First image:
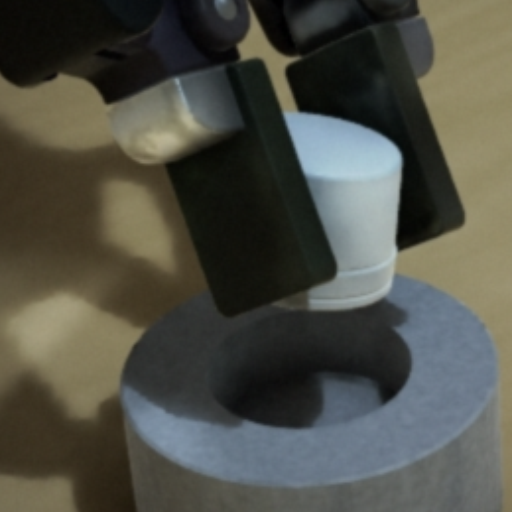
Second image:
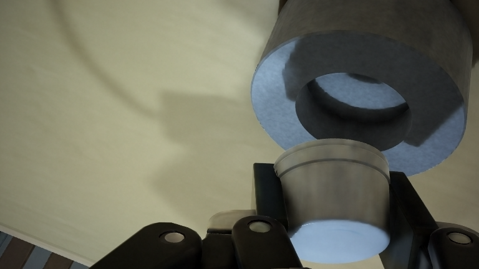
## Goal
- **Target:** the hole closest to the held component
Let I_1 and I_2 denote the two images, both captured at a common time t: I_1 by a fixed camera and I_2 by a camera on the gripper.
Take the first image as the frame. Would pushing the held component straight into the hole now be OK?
No. Tilt the held component's tail end 13° left and 9° towards the camera, pivoting on its leading end. Move the held component 2.2 mm away from the camera. Then push it straight in.
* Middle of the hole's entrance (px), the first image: (308, 366)
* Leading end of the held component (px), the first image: (295, 270)
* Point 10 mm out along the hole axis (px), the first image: (304, 318)
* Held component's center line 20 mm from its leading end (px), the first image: (312, 159)
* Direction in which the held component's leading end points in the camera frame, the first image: [-0.16, 0.91, 0.38]
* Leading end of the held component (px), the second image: (329, 169)
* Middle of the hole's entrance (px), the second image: (351, 115)
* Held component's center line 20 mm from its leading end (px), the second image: (333, 233)
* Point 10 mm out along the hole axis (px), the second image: (345, 139)
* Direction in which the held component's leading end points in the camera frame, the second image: [0.04, -0.83, 0.56]
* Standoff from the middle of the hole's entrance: 21.4 mm
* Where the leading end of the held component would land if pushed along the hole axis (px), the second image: (344, 115)
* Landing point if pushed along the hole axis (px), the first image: (304, 374)
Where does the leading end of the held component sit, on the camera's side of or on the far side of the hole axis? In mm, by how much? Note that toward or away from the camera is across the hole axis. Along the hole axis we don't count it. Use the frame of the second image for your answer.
Far side, 0.7 mm
